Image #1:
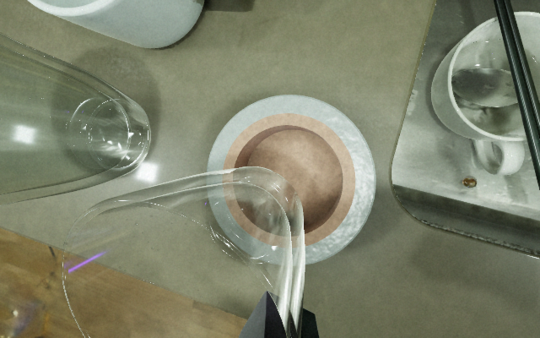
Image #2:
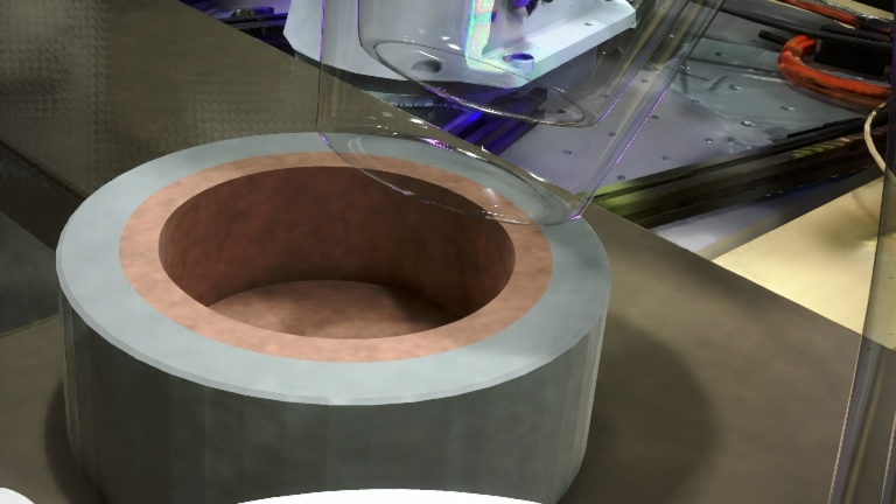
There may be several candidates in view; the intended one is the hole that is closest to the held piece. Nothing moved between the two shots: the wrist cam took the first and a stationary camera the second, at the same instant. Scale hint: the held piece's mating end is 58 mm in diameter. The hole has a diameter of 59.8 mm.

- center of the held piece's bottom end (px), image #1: (258, 208)
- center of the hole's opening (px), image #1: (285, 181)
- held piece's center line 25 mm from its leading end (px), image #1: (238, 233)
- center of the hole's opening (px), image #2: (339, 243)
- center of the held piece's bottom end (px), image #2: (447, 175)
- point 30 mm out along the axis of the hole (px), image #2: (346, 77)
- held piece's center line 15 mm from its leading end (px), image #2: (476, 92)
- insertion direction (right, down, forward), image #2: [-0.08, 0.87, 0.48]
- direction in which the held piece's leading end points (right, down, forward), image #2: [-0.32, 0.90, 0.29]
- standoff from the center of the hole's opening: 11 mm
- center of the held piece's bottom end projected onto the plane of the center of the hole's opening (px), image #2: (441, 235)
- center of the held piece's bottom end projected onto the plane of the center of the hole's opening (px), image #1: (263, 205)

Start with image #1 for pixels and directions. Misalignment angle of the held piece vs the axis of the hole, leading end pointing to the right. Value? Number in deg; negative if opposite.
+7

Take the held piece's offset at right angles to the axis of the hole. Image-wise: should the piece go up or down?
Up

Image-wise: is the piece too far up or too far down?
Too far down

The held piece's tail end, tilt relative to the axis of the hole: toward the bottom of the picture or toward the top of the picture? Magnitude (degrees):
16° down

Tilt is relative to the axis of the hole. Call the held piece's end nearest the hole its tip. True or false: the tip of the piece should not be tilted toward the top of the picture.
True

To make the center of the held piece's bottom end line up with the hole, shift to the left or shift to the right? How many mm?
12 mm right

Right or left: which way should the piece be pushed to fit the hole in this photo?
It should be pushed to the right.
